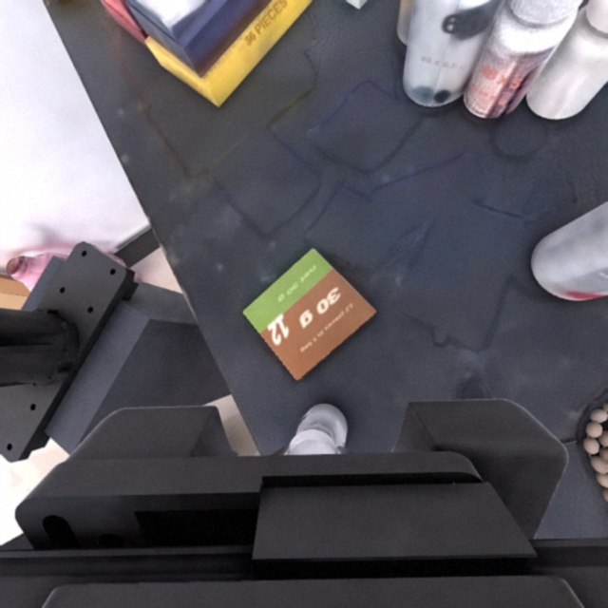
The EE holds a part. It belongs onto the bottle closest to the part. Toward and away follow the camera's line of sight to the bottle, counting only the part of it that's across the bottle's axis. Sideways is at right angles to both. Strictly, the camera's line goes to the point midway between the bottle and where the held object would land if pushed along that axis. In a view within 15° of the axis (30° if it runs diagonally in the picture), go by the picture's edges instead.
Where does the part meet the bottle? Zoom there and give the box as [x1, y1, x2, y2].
[260, 410, 360, 510]
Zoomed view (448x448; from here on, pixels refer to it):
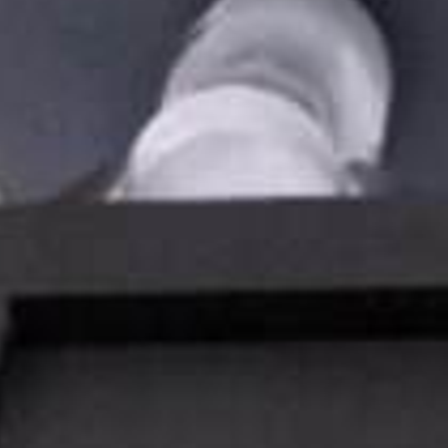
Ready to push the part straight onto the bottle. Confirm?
Not yet. Tilt the part's rear end 14 degrees to the left and 6 degrees toward the viewer, pivoting on its leading end. Then slide it straight on.
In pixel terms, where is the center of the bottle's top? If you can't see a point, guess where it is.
(251, 159)
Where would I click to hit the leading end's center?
(234, 188)
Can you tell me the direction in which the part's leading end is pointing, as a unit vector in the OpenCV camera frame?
[0.02, -0.04, 1.00]
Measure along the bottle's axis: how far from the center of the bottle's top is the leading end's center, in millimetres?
12 mm
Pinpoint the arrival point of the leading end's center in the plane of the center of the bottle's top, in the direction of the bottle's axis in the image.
(248, 154)
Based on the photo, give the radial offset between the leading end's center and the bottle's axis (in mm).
1 mm
